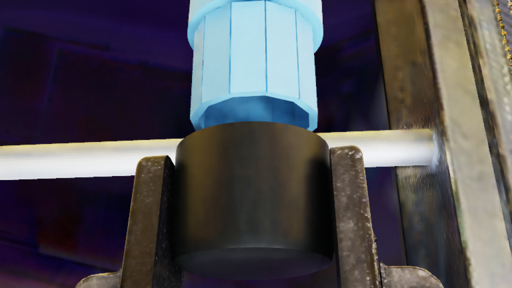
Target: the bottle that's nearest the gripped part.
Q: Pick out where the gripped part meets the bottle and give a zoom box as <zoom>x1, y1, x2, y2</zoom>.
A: <zoom>120, 8, 400, 288</zoom>
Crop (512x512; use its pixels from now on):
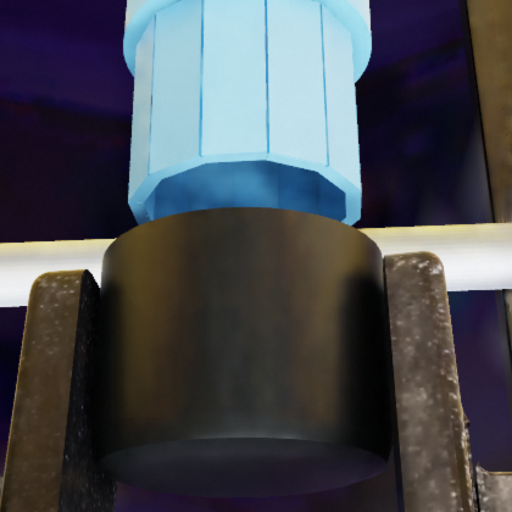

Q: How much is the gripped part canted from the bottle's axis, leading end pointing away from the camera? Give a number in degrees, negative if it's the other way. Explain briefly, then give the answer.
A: If it were straight, the gripped part would be seen about 67° from end-on
It's seen about 67° from end-on
Its back end leans 67 - 67 = 0°
Answer: 0

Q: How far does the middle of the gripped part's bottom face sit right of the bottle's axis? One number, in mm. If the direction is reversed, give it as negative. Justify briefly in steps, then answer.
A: Leading end at [242, 267], bottle at [246, 211]
Gap along the axis ≈ 7.7 mm
Pushed straight on, it lands at [242, 216]
Its miss has a component of 4.2 px left
Scale that way ≈ 7.29 px/mm
Offset = 4.2 / 7.29 = 0.6 mm
Answer: -0.6

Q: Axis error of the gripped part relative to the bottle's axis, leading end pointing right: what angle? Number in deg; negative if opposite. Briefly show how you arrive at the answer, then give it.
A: Leading end at [242, 267]
20 mm back along its center line: [244, 414]
If it were straight, that would be at [242, 414]
The difference has a component of 1.2 px right
At about 7.95 px/mm, that's 1.2 / 7.95 = 0.2 mm
Its back end leans asin(0.2 / 20) = 1° that way, so its leading end points left
Answer: -1

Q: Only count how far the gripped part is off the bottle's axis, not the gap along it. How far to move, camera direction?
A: 1.6 mm toward the camera.

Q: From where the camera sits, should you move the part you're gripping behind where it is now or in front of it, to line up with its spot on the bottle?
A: In front
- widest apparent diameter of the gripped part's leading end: 279 px
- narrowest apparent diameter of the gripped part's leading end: 107 px
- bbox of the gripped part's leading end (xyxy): [102, 206, 381, 314]
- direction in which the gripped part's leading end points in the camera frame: [-0.01, -0.92, 0.40]
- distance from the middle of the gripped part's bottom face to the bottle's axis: 1.7 mm
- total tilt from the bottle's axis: 1 degree
